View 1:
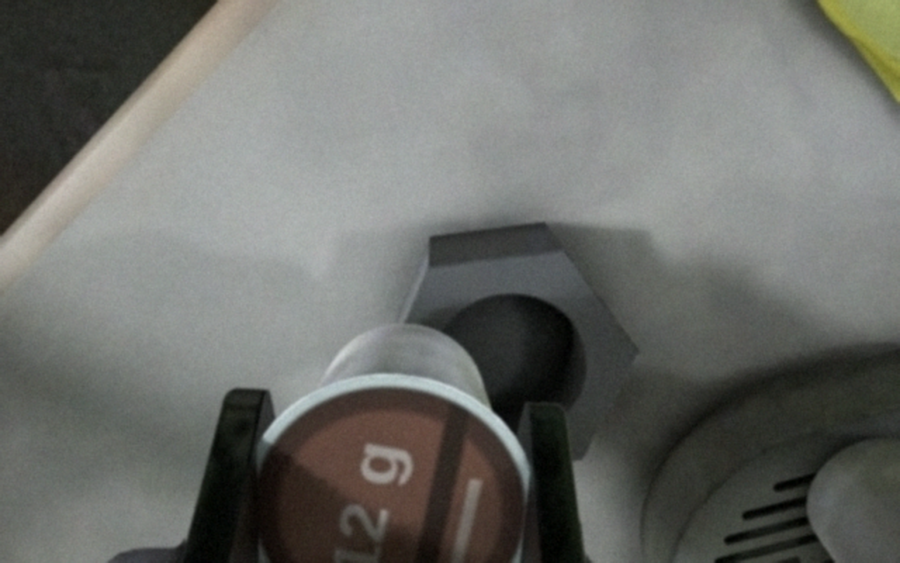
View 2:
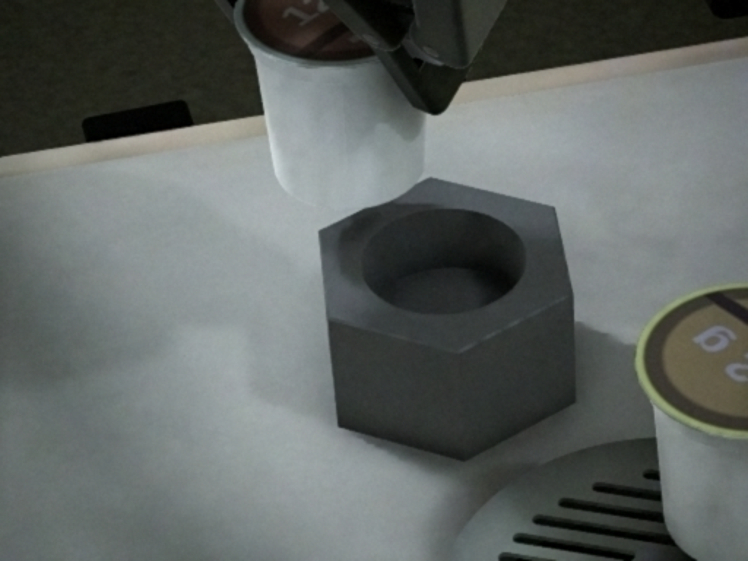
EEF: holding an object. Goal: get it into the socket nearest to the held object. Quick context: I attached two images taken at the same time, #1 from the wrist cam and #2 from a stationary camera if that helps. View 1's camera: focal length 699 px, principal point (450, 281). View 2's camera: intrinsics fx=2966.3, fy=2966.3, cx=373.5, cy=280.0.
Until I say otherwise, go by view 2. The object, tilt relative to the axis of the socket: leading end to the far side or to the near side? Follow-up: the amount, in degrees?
Near side, 1 degree

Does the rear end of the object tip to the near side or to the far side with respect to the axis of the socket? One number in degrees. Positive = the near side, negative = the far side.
-1

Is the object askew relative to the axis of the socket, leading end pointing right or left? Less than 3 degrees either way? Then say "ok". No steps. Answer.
ok

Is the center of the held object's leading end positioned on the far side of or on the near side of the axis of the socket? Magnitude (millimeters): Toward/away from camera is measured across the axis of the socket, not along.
Far side, 15.3 mm

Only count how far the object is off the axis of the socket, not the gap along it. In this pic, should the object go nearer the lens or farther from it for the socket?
Nearer
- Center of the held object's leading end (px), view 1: (404, 397)
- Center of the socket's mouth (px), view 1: (508, 368)
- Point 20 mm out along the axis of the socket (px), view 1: (517, 403)
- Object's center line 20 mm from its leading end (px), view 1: (399, 439)
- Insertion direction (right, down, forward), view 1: [-0.01, -0.28, 0.96]
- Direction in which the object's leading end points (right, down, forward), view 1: [-0.01, -0.25, 0.97]
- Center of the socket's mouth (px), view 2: (443, 260)
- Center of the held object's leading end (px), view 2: (350, 166)
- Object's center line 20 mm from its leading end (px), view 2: (345, 97)
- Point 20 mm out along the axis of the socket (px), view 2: (439, 194)
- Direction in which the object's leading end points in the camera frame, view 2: [0.05, 0.78, 0.62]
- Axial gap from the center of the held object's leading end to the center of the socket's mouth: 18.4 mm
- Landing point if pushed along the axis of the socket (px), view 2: (355, 226)
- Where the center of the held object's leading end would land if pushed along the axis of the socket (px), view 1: (407, 365)
